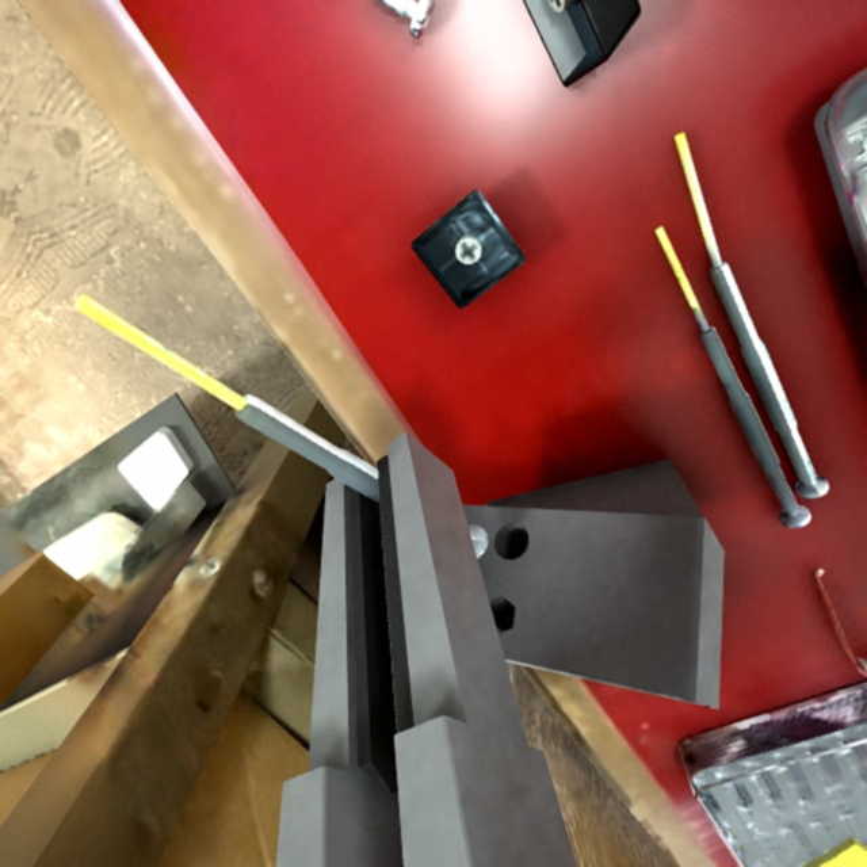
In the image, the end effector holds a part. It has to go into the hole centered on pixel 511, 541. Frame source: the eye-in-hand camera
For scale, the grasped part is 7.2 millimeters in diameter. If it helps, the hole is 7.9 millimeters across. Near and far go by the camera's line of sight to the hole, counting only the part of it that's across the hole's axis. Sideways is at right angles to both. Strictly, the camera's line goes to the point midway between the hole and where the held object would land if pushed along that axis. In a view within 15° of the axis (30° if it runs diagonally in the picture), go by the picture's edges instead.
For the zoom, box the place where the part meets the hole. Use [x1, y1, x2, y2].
[420, 490, 560, 630]
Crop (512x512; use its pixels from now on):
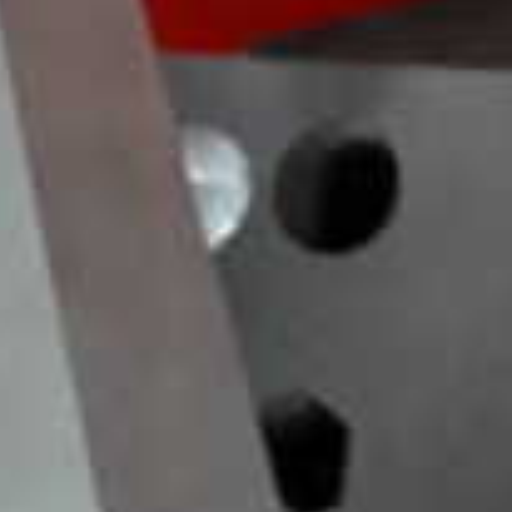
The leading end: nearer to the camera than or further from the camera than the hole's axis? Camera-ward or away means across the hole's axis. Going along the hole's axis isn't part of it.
Further
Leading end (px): [199, 195]
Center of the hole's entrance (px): [334, 186]
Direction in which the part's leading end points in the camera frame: [0.58, 0.45, 0.67]
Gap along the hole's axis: 5.5 mm
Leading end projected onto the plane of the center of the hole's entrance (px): [245, 221]
